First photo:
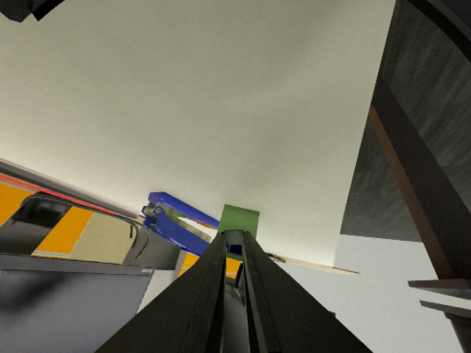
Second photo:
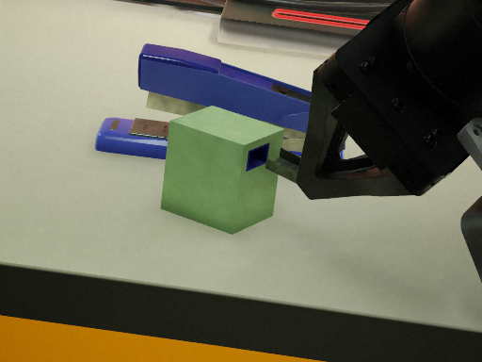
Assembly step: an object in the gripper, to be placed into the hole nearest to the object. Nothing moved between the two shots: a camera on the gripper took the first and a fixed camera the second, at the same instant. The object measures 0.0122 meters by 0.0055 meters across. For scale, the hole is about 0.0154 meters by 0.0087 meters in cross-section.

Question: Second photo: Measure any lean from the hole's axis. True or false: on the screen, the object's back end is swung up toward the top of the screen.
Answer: False
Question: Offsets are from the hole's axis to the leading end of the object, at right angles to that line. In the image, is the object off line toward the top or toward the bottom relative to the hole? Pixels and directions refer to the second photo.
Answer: Toward the top
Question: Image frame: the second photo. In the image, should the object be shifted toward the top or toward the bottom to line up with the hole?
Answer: Toward the bottom
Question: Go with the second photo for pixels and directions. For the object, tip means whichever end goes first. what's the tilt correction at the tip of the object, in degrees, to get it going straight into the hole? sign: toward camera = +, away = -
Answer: -5°
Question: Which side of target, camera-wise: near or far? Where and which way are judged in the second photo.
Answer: Far.
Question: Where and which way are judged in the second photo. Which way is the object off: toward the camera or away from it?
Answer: Away from the camera, 2.1 mm.
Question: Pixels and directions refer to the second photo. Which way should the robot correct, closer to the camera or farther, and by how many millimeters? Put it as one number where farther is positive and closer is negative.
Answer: -2.1 mm
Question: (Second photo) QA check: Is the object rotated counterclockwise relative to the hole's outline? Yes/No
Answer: Yes
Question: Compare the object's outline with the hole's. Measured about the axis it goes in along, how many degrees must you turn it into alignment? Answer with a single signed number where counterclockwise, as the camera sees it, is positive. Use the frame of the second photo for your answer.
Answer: -13 degrees
